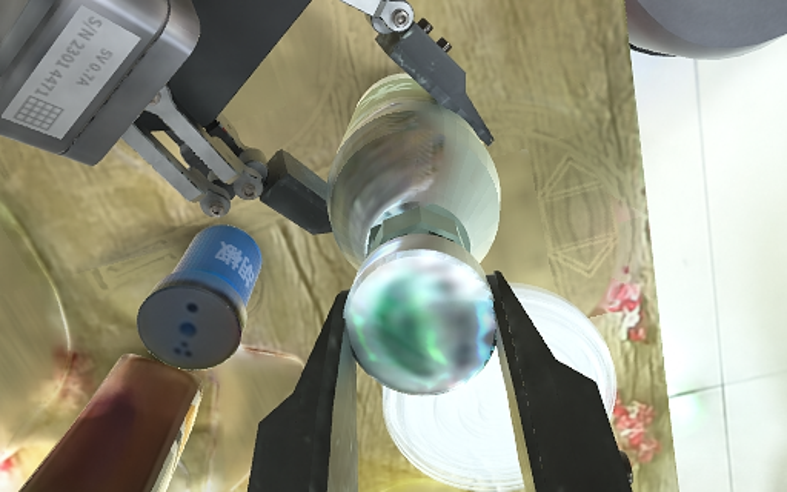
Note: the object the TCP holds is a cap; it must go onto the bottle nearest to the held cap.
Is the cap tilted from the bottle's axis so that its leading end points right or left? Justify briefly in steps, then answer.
Leading end at (421, 301)
10 mm back along its center line: (421, 319)
If it were straight, that would be at (424, 325)
The difference has a component of 2.0 px left
At about 5.02 px/mm, that's 2.0 / 5.02 = 0.4 mm
Its rear end leans asin(0.4 / 10) = 2° that way, so its leading end points right
Answer: Right
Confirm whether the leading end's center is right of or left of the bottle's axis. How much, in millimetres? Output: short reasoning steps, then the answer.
Leading end at (421, 301), bottle at (420, 271)
Gap along the axis ≈ 16.0 mm
Pushed straight on, it lands at (417, 269)
Its miss has a component of 2.0 px left
Scale that way ≈ 4.14 px/mm
Offset = 2.0 / 4.14 = 0.5 mm
Answer: Left, 0.5 mm
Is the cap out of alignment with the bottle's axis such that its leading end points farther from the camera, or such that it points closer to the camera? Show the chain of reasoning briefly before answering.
If it were straight, the cap would be seen about 29° from end-on
It's seen about 21° from end-on
Its rear end leans 29 - 21 = 8° closer to the camera, so its leading end points farther from the camera
Answer: Farther
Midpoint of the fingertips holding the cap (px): (419, 288)
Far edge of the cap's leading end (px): (428, 365)
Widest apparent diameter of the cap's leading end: 140 px
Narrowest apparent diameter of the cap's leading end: 131 px
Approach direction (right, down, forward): [-0.01, -0.39, 0.92]
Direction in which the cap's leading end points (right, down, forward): [0.05, -0.26, 0.96]
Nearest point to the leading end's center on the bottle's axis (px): (423, 303)
